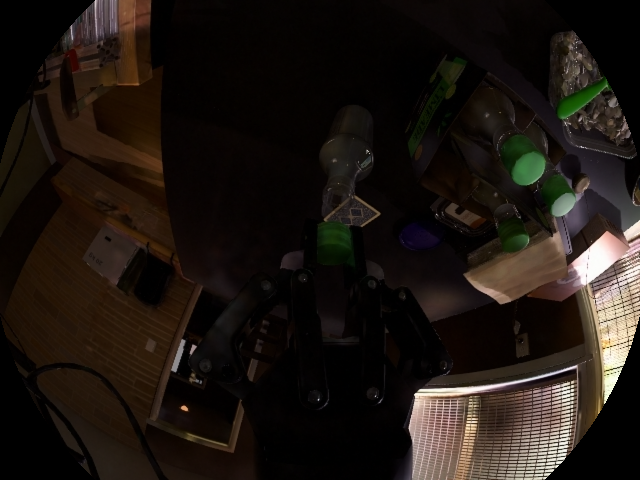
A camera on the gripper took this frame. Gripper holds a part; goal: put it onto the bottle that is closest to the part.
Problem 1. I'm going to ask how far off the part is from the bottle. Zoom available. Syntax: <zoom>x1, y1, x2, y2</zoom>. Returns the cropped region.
<zoom>280, 170, 380, 270</zoom>
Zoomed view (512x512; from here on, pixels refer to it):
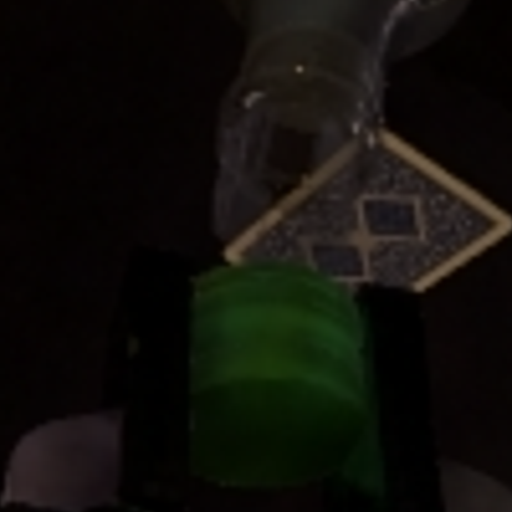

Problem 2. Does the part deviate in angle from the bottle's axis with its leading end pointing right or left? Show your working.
Leading end at [261, 324]
10 mm back along its center line: [263, 387]
If it were straight, that would be at [247, 387]
The difference has a component of 16.2 px right
At about 8.13 px/mm, that's 16.2 / 8.13 = 2.0 mm
Its rear end leans asin(2.0 / 10) = 12° that way, so its leading end points left
=> Left

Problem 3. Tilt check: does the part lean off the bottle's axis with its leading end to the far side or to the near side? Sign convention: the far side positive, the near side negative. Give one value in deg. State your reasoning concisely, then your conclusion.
Leading end at [261, 324]
10 mm back along its center line: [263, 387]
If it were straight, that would be at [247, 387]
The difference has a component of 1.8 px to the near side
At about 4.53 px/mm, that's 1.8 / 4.53 = 0.4 mm
Its rear end leans asin(0.4 / 10) = 2° that way, so its leading end points to the far side
=> 2

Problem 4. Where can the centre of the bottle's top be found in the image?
[281, 224]

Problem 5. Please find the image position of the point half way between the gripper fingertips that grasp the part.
[256, 305]

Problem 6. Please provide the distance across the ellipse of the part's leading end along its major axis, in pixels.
195

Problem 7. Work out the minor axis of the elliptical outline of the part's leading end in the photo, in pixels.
122

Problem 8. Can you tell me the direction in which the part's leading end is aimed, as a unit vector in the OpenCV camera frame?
[0.00, -0.80, 0.60]

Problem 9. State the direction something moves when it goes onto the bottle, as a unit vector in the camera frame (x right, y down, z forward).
[0.20, -0.80, 0.57]

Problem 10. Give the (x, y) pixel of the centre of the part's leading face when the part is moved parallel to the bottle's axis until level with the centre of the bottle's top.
[282, 225]
